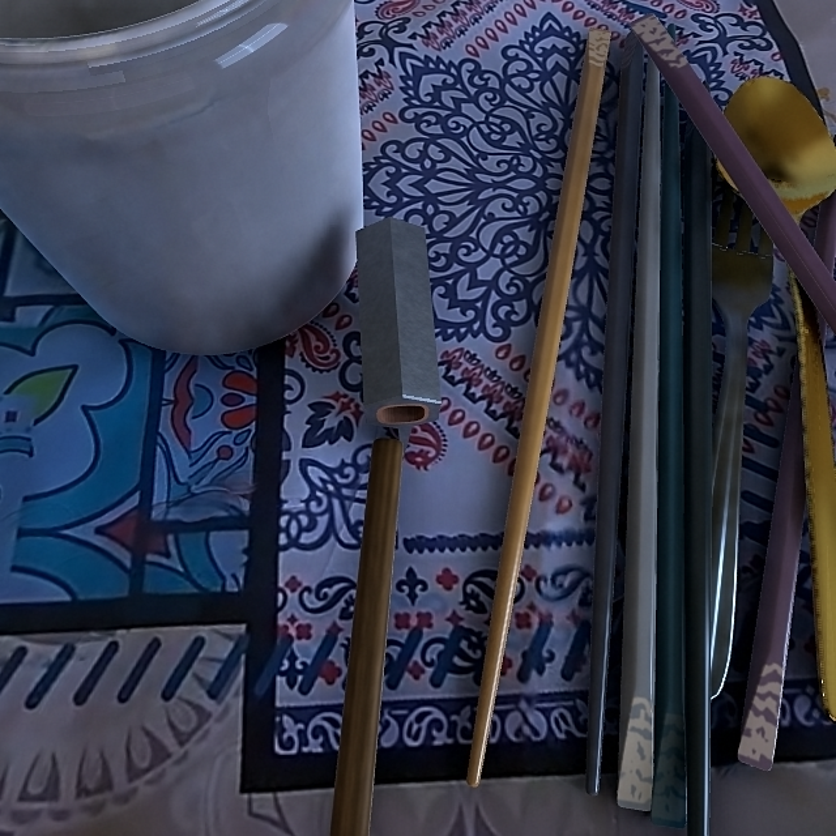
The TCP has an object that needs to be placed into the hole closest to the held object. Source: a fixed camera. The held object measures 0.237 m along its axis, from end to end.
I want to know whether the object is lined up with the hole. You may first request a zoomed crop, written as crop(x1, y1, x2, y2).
crop(310, 340, 530, 560)
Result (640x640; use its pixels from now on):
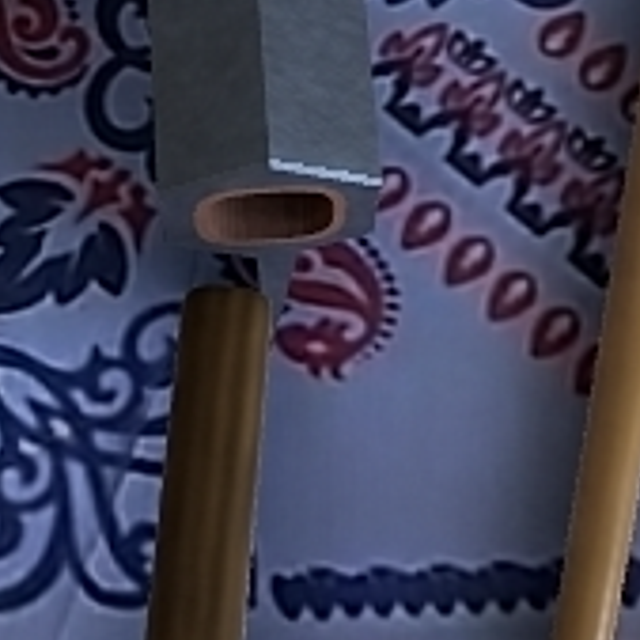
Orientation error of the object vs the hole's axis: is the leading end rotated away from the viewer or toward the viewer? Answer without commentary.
away
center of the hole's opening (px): (270, 216)
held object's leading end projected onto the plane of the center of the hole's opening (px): (225, 258)
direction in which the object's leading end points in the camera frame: [0.07, -0.90, 0.43]
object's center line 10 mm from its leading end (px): (216, 419)
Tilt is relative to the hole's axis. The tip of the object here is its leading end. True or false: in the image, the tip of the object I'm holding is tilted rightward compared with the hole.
True
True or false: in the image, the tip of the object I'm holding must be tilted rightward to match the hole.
False
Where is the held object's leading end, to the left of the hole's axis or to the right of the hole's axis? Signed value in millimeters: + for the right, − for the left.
-3.6
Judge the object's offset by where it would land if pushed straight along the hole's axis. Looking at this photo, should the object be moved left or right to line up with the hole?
It should be moved right.
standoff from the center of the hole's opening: 3.4 mm
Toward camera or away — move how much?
8.4 mm toward the camera.
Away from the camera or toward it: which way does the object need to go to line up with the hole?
toward
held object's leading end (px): (228, 299)
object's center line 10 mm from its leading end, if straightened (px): (236, 422)
